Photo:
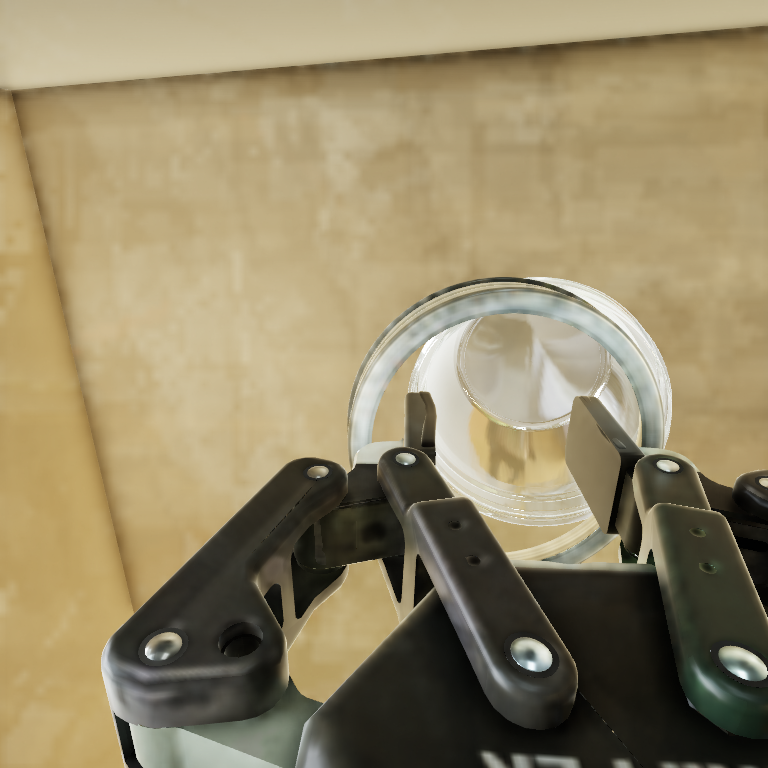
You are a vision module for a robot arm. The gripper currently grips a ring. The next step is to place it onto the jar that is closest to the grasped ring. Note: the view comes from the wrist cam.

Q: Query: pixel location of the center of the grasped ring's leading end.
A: (495, 426)
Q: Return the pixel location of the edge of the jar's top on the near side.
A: (538, 292)
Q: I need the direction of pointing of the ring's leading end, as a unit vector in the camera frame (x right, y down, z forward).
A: [0.02, -0.27, 0.96]
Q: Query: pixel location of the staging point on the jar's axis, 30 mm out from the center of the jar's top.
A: (536, 462)
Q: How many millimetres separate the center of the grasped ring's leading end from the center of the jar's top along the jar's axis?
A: 18.7 mm
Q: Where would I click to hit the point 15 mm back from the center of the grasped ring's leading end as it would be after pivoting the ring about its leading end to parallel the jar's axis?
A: (492, 449)
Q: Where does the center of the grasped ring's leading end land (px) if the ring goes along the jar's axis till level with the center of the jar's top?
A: (497, 402)
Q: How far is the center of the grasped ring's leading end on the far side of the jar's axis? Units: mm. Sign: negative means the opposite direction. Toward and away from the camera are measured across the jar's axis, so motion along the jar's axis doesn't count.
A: -5.3
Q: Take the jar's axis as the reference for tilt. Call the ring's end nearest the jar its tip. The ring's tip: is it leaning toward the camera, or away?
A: away
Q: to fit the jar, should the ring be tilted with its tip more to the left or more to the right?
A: right
